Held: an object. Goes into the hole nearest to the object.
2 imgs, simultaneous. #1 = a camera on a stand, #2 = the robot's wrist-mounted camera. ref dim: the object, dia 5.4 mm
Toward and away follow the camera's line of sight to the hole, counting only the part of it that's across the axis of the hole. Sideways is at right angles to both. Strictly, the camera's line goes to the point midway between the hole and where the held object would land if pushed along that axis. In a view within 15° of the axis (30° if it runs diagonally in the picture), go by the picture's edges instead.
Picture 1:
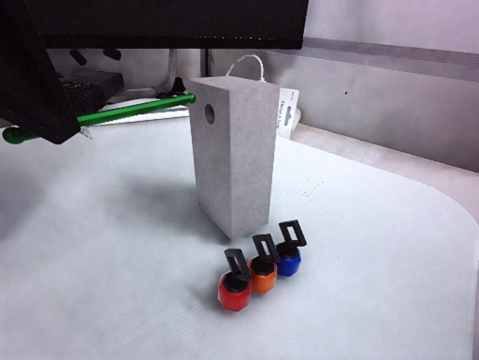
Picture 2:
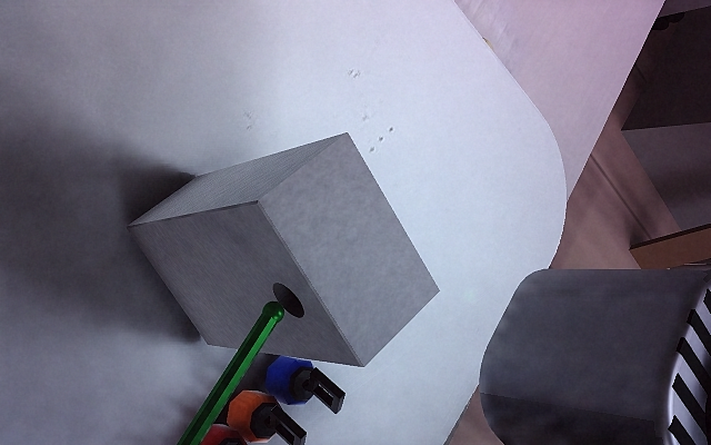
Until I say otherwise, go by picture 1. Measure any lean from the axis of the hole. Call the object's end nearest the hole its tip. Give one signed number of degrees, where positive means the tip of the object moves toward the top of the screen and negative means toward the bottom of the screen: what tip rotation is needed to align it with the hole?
-5
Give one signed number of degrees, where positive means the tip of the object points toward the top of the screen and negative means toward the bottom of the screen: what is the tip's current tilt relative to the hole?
5
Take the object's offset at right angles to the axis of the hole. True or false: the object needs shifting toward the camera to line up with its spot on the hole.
True
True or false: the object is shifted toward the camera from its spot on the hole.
False
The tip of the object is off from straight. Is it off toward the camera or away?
away
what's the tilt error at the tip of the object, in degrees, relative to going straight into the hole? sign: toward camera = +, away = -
-16°
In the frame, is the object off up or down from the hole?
up
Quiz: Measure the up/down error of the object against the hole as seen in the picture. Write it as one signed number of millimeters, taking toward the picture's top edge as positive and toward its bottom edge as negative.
+9.5 mm
